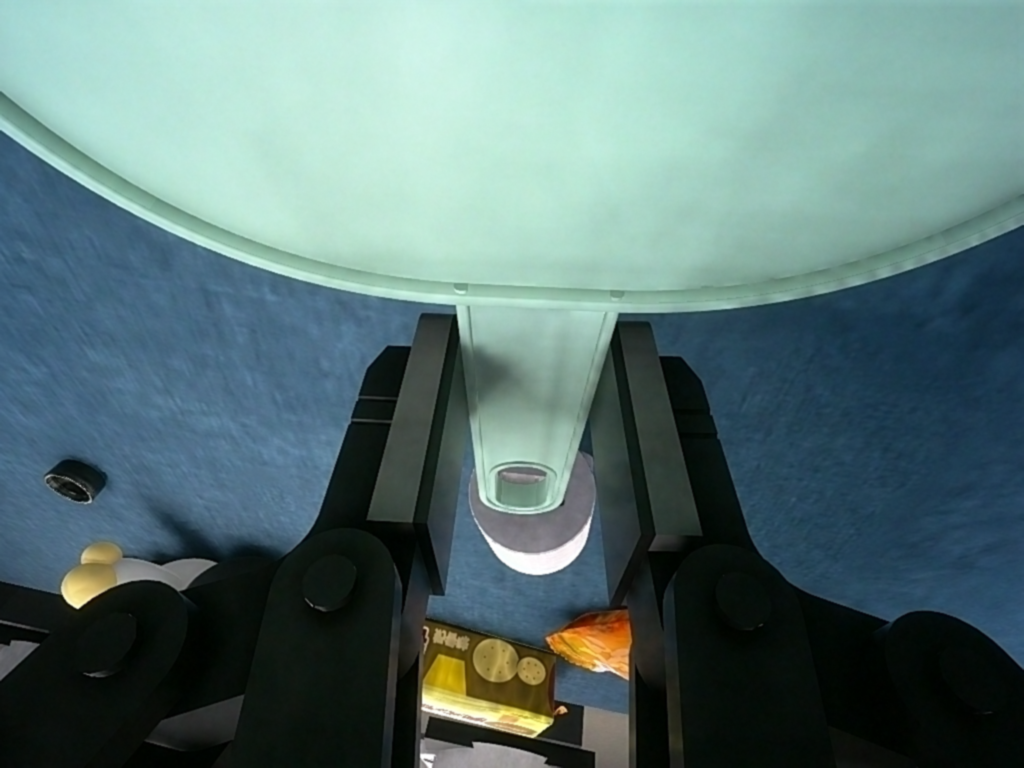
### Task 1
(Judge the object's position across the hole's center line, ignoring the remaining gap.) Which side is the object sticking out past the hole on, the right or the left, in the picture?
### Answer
left
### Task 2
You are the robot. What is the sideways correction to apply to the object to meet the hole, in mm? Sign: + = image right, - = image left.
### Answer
+4.0 mm
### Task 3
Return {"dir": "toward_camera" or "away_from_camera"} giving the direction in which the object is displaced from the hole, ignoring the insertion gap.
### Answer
{"dir": "toward_camera"}
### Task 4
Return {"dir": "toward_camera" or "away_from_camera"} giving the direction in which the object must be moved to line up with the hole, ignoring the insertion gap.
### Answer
{"dir": "away_from_camera"}
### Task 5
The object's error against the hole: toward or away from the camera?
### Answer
Toward
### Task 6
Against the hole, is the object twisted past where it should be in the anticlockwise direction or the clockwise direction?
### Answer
anticlockwise
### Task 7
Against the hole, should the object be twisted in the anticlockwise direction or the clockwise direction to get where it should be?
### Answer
clockwise
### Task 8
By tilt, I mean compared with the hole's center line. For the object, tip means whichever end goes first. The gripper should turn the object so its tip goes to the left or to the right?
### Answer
So the tip goes to the right.
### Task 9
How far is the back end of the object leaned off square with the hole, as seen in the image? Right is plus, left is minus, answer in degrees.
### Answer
7°
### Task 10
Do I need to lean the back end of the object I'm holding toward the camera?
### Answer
Yes.
